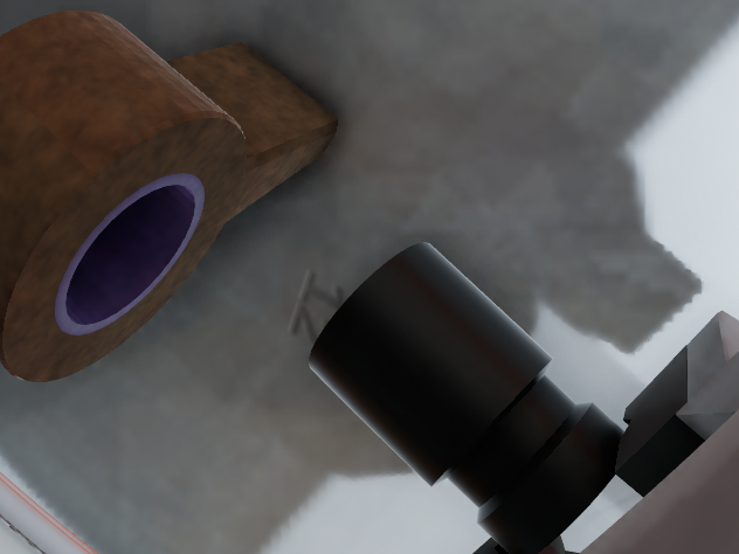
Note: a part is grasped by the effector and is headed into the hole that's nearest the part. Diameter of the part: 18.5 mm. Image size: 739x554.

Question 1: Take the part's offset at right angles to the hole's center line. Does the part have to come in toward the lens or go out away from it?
in
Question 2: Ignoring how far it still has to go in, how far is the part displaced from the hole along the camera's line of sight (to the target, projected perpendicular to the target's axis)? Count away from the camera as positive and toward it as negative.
+2.6 mm
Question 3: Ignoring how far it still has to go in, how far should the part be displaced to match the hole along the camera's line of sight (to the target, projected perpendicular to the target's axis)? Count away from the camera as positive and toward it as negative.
-2.6 mm
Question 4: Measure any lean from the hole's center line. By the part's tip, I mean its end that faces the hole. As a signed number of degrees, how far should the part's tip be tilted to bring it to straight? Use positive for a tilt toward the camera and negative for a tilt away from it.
+6°
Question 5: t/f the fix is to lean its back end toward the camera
false
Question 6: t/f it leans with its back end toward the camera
true
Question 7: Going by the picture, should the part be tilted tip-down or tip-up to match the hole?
tip-down
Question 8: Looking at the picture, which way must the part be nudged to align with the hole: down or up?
Down
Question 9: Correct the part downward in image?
Yes
